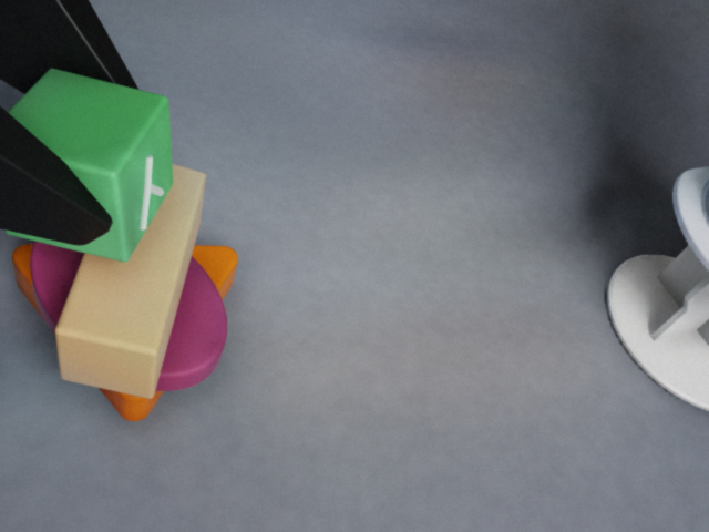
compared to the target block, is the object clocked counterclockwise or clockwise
clockwise

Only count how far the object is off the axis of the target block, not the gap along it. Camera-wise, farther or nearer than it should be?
Farther

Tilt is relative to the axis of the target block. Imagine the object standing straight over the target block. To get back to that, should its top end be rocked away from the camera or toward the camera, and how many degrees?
Toward the camera, 5 degrees.

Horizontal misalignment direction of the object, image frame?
left

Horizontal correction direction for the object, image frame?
right

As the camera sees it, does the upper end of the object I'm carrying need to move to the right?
Yes

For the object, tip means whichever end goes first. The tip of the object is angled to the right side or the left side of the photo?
It is angled to the right side.

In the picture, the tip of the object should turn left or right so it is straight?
left

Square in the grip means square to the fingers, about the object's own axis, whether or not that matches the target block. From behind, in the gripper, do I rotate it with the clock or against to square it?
against
